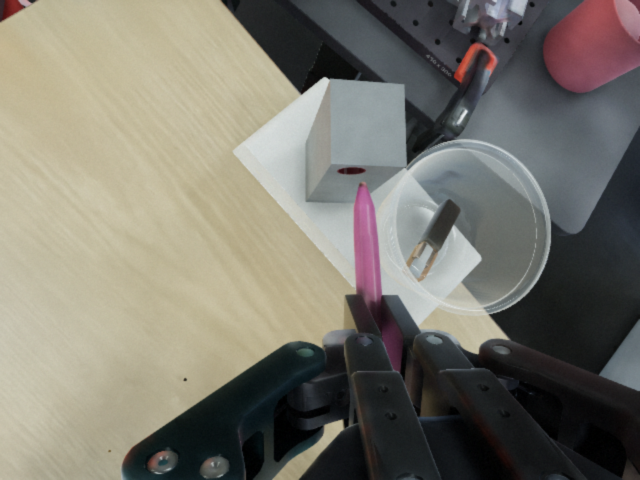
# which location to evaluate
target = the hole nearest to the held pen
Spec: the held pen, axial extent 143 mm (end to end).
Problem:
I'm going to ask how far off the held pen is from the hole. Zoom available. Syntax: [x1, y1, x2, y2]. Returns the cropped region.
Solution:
[310, 150, 450, 290]
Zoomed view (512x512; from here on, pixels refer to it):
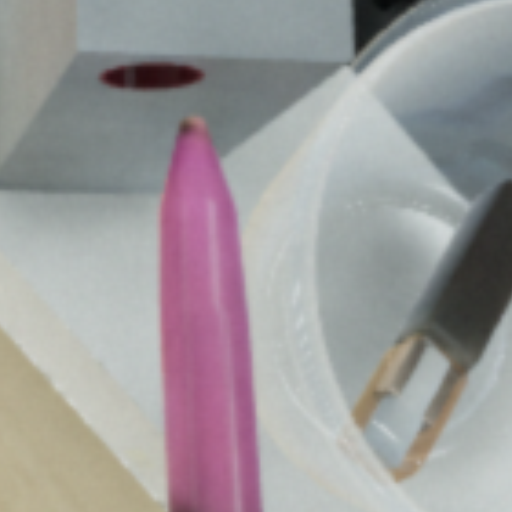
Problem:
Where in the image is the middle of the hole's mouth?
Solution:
(151, 77)
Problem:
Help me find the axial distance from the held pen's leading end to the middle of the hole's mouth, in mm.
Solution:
5.7
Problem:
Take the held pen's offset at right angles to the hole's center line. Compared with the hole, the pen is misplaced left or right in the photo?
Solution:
Right
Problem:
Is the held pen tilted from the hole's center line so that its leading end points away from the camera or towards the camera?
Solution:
away
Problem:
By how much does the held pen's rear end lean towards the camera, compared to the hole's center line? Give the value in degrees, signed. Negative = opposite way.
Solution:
14.7
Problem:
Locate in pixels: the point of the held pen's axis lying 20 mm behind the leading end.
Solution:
(200, 261)
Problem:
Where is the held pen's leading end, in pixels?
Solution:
(192, 118)
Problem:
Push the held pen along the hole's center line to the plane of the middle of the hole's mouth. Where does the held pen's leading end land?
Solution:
(191, 75)
